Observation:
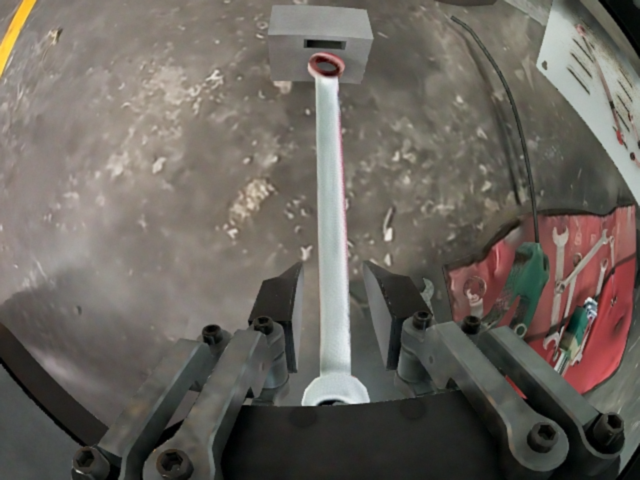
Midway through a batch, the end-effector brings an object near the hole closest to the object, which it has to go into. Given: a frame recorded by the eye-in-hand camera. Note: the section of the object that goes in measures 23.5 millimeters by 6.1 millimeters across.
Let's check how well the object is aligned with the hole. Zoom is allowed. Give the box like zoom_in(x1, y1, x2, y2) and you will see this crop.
zoom_in(250, 20, 400, 170)
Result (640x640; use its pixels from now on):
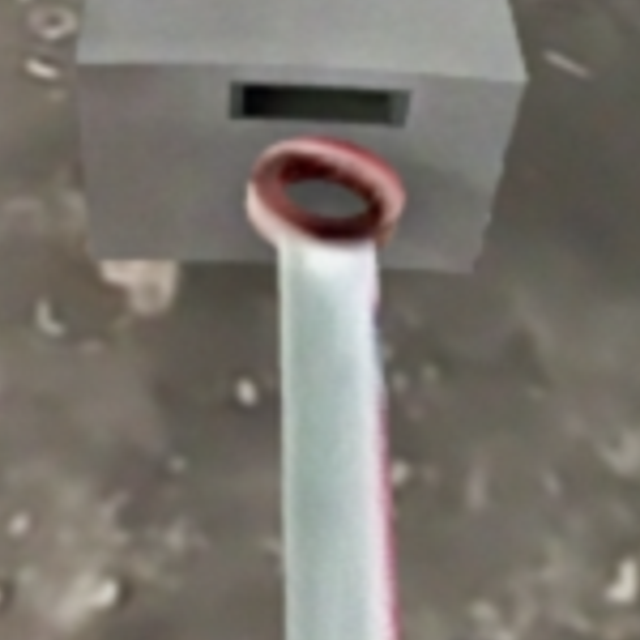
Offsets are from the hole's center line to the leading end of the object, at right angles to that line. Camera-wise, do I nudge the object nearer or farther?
nearer
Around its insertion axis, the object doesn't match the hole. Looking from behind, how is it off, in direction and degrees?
Clockwise by 4.7°
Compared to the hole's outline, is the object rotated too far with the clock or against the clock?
with
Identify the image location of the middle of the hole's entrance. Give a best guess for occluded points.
(319, 103)
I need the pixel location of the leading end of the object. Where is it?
(322, 151)
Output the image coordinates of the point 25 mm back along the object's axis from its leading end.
(328, 256)
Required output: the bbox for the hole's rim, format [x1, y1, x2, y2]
[241, 85, 398, 123]
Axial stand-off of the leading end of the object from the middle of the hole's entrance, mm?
5.7 mm
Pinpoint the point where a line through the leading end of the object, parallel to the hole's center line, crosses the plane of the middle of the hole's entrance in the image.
(321, 130)
